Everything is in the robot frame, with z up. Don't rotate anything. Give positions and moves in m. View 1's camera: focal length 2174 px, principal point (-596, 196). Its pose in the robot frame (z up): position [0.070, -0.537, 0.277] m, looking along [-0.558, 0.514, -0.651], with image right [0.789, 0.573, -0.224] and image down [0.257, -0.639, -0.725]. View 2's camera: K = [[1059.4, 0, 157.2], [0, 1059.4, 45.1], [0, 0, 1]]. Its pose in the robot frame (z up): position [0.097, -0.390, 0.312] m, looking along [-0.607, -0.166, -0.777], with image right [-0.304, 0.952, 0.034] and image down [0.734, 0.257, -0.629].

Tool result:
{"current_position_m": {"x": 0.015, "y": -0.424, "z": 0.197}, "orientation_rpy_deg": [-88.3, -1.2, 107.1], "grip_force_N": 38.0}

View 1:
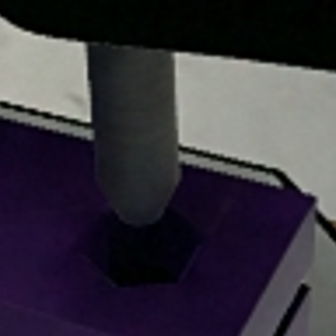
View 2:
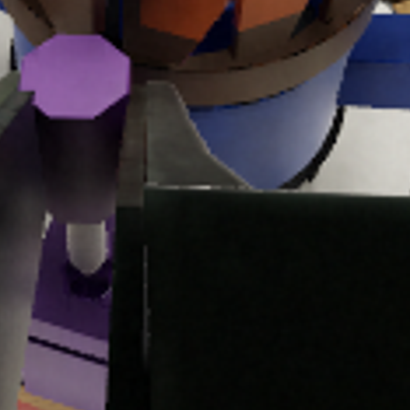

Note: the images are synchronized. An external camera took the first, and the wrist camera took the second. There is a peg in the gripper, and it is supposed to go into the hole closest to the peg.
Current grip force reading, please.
38.0 N
